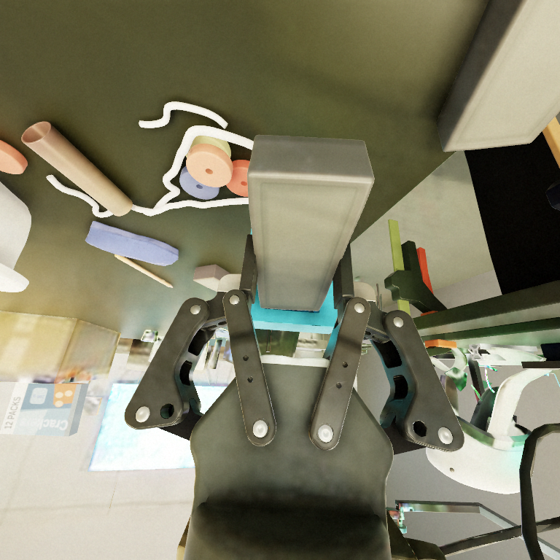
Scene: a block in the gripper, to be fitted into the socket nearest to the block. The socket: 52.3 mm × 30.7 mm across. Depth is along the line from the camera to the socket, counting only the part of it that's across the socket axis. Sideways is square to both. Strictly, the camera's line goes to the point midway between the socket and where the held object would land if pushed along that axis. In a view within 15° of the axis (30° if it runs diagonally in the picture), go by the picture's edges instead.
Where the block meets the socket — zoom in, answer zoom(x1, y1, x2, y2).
zoom(160, 130, 430, 400)
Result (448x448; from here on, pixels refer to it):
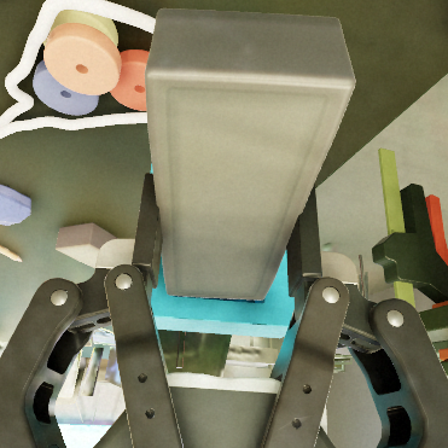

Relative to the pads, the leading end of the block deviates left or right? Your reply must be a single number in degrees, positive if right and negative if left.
-1

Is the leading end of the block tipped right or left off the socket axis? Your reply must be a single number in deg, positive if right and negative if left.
8

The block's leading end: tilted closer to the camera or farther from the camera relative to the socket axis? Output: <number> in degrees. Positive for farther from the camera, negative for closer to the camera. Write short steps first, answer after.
If it were straight, the block would be seen about 19° from end-on
It's seen about 28° from end-on
Its rear end leans 28 - 19 = 9° farther from the camera, so its leading end points closer to the camera
Final answer: -9

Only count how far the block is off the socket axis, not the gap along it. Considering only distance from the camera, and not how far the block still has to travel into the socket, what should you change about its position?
Move it farther from the camera

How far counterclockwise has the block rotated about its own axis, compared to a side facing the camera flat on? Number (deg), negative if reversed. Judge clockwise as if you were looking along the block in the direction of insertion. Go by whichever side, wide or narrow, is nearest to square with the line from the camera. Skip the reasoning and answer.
6

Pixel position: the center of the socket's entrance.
(218, 272)

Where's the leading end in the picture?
(216, 273)

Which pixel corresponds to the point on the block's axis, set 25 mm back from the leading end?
(219, 249)

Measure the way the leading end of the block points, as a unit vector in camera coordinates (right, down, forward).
[-0.03, 0.52, 0.85]

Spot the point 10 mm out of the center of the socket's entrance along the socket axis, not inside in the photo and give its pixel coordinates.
(221, 266)

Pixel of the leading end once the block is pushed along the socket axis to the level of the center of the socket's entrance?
(214, 277)

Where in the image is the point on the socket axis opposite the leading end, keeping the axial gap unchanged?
(220, 268)
